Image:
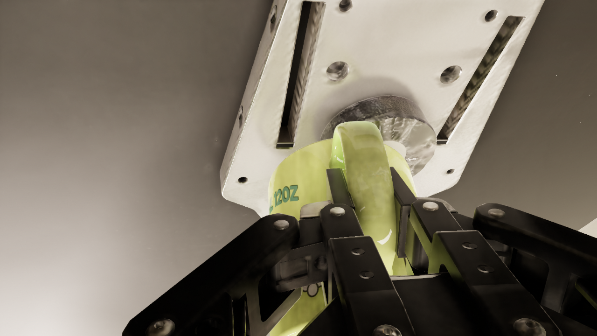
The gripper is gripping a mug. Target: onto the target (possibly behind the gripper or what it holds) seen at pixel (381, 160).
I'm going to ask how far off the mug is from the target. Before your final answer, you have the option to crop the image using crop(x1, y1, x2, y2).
crop(140, 0, 450, 310)
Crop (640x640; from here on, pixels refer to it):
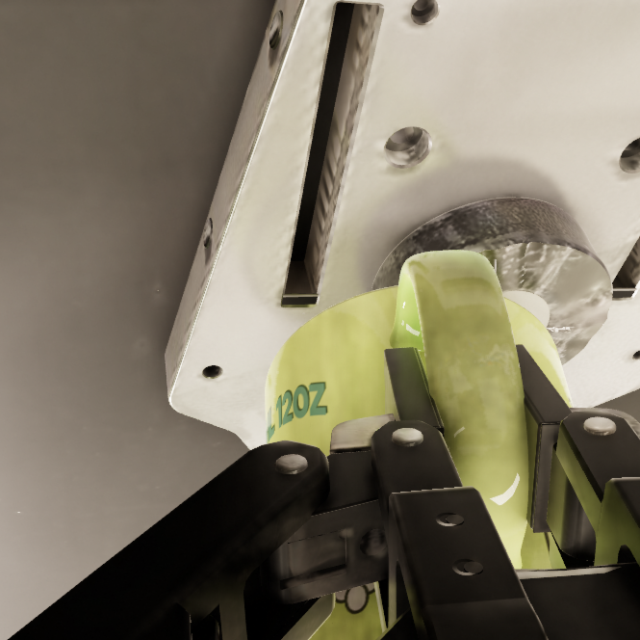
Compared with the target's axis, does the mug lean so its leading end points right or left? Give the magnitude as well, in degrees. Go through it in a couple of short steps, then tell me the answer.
Leading end at (410, 387)
10 mm back along its center line: (415, 414)
If it were straight, that would be at (419, 414)
The difference has a component of 4.1 px left
At about 3.49 px/mm, that's 4.1 / 3.49 = 1.2 mm
Its rear end leans asin(1.2 / 10) = 7° that way, so its leading end points right
Answer: 7 degrees right
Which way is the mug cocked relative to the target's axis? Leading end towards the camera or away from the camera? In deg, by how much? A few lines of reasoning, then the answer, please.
Leading end at (410, 387)
10 mm back along its center line: (415, 414)
If it were straight, that would be at (419, 414)
The difference has a component of 1.6 px towards the camera
At about 1.93 px/mm, that's 1.6 / 1.93 = 0.8 mm
Its rear end leans asin(0.8 / 10) = 5° that way, so its leading end points away from the camera
Answer: 5 degrees away
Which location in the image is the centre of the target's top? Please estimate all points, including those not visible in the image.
(498, 332)
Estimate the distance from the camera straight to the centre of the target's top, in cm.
25.3 cm
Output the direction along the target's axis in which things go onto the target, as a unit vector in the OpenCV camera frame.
[-0.19, -0.75, 0.63]
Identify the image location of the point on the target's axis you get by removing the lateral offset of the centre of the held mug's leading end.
(510, 360)
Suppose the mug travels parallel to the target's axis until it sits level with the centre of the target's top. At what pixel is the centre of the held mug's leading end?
(401, 358)
